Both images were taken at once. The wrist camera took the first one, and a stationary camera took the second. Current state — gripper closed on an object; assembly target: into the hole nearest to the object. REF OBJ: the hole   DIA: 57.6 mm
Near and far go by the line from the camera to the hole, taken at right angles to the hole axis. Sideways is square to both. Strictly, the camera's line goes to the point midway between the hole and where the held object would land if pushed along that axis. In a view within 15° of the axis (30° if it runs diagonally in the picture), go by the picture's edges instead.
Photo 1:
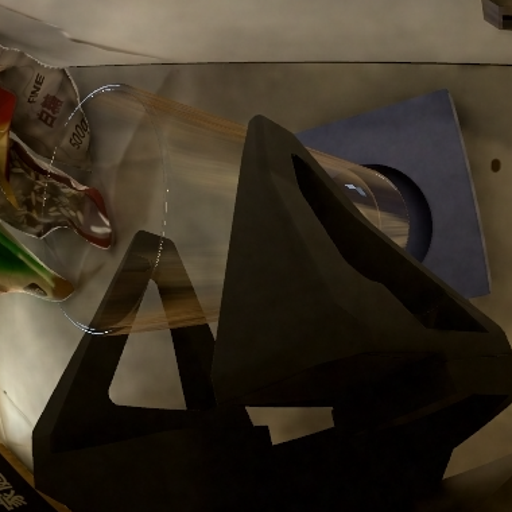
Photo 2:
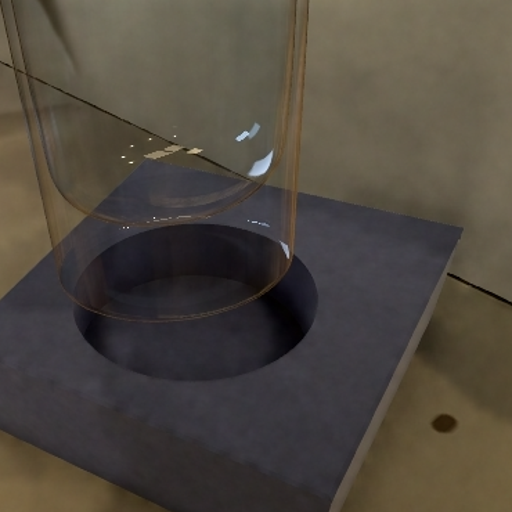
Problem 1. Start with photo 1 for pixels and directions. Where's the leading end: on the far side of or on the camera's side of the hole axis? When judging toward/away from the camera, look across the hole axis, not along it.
far side
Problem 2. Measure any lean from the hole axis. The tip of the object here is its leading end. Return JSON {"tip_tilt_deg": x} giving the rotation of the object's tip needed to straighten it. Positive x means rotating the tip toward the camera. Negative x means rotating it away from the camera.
{"tip_tilt_deg": -7}
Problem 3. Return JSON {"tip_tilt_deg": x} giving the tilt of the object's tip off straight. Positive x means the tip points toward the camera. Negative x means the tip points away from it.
{"tip_tilt_deg": 7}
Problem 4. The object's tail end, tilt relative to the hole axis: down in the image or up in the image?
up
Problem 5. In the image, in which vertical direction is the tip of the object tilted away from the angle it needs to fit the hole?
Down
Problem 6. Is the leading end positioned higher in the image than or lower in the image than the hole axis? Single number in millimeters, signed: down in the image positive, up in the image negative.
-1.9
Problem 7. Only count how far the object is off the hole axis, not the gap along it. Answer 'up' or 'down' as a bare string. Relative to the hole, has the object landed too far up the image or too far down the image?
up
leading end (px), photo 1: (353, 228)
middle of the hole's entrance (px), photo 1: (369, 227)
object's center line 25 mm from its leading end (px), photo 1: (323, 227)
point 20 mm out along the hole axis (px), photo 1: (355, 232)
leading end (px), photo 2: (172, 265)
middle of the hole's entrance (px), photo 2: (191, 293)
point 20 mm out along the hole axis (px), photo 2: (192, 221)
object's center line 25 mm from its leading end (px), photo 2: (164, 160)
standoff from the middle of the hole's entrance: 5.5 mm
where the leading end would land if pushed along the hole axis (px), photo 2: (172, 283)
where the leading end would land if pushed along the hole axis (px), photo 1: (356, 227)
